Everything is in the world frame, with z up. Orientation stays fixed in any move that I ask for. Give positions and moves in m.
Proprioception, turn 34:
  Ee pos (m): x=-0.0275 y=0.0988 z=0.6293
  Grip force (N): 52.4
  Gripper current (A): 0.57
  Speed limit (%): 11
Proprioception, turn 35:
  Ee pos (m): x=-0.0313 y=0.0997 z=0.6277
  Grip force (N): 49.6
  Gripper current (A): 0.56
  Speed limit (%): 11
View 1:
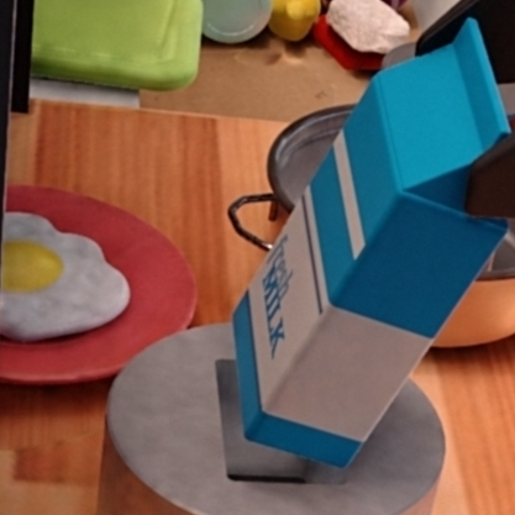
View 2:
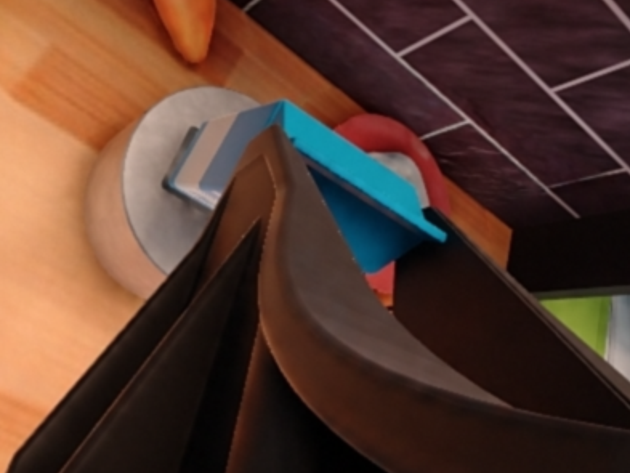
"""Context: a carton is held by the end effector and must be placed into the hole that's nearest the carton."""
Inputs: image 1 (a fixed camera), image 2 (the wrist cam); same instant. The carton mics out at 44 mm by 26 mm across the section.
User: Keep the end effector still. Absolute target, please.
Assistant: x=-0.0313 y=0.0997 z=0.6277
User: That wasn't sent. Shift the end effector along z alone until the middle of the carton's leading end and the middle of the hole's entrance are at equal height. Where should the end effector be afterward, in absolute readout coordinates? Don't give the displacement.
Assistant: x=-0.0313 y=0.0997 z=0.6192
